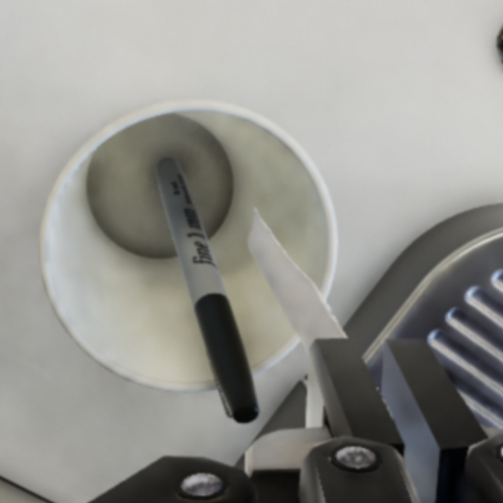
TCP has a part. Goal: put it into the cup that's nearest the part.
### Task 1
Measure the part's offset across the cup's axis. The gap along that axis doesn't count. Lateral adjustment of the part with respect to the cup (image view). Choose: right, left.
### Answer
Left

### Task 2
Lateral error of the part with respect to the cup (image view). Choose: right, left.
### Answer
Right

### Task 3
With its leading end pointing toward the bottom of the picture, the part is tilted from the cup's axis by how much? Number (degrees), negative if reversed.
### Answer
1.9

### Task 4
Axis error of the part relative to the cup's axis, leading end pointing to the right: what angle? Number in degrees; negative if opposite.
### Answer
3.9

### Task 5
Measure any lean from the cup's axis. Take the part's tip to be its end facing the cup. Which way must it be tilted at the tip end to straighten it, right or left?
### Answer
left

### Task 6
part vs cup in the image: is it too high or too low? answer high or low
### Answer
high

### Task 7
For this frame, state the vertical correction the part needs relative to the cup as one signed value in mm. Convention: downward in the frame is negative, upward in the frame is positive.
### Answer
-5.9 mm

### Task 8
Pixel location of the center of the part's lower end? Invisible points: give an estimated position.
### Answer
(255, 232)

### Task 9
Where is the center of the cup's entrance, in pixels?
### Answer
(190, 253)

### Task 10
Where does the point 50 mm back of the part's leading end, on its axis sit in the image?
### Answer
(275, 267)

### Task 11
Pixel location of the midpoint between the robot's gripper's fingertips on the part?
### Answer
(357, 400)

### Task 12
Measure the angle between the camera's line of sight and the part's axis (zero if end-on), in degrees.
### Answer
11.6°

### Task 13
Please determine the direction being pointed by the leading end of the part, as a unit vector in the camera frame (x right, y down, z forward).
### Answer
[-0.01, -0.26, 0.97]

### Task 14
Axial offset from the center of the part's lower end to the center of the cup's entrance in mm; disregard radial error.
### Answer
Can't tell exactly from nearly end-on: probably 0 to 10 mm. A look from the side would settle it.

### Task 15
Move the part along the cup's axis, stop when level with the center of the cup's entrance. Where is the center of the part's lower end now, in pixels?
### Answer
(254, 232)
